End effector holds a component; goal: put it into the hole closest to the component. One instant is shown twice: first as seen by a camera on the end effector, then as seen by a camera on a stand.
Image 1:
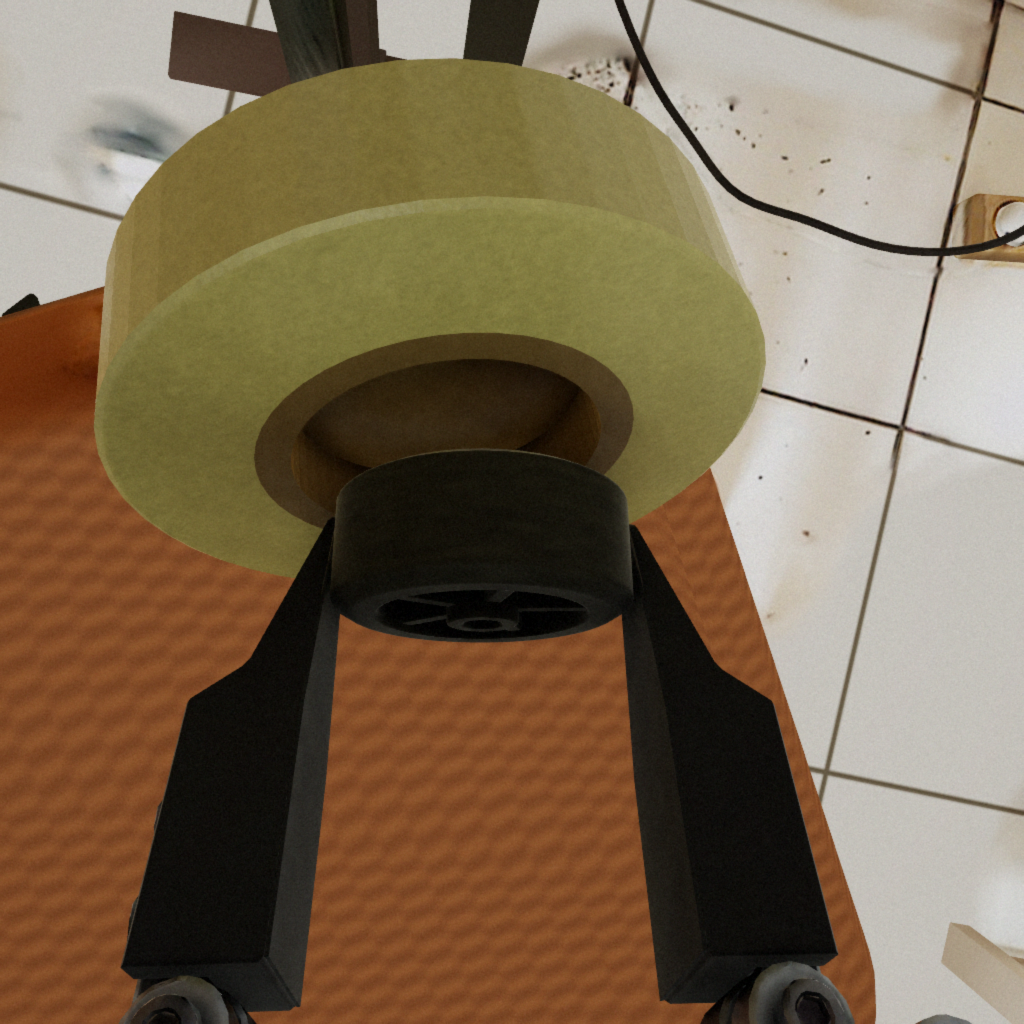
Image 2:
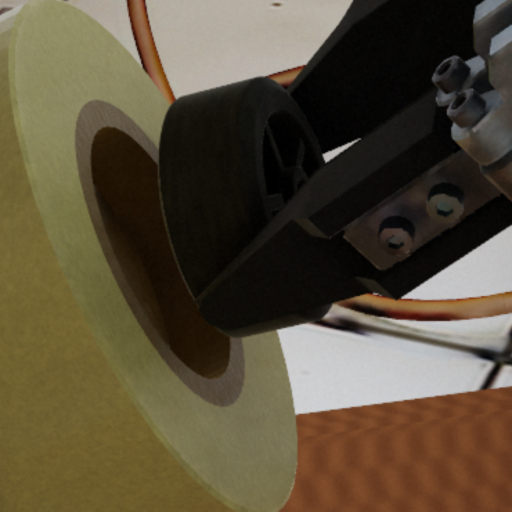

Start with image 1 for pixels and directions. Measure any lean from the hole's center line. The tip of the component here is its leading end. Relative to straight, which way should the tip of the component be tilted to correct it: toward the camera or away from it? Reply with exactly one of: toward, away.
away
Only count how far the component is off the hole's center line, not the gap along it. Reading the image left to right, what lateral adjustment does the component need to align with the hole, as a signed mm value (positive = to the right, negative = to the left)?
-3.8 mm
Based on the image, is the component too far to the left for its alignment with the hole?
No
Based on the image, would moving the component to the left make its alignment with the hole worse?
No
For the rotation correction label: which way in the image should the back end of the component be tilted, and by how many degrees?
Right, 9°
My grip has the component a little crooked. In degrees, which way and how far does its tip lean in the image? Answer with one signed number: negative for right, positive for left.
-9°
